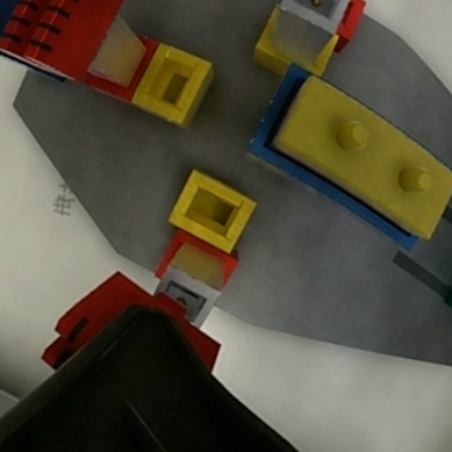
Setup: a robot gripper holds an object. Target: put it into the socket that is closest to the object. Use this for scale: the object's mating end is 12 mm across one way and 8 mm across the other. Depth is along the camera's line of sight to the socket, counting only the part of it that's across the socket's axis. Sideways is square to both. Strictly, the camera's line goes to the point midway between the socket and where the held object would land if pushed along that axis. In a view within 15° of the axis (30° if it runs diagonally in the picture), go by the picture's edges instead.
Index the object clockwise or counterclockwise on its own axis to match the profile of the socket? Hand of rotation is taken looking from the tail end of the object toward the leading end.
Counterclockwise

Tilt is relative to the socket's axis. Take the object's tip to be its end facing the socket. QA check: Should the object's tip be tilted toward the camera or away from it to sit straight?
The tip should be tilted 7° away from the camera.

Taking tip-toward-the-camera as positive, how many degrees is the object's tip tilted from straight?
7 degrees

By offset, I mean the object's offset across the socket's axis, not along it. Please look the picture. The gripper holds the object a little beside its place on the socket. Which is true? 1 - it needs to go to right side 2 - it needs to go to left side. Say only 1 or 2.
1

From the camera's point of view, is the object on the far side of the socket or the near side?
The far side

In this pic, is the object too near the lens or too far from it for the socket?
Too far

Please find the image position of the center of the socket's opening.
[182, 301]

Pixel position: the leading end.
[172, 303]

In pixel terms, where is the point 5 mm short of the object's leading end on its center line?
[168, 308]

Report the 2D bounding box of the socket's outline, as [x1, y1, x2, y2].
[159, 281, 205, 321]

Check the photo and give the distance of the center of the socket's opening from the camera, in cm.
12.8 cm

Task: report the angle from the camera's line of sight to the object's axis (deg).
31 degrees

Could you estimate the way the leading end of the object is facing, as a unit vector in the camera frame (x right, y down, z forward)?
[0.31, -0.28, 0.91]

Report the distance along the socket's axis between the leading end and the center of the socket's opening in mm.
1.3 mm

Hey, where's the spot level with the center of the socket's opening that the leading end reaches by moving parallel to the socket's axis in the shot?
[172, 301]

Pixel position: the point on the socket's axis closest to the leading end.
[181, 303]

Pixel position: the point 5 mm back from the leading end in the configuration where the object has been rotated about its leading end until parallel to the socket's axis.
[169, 308]
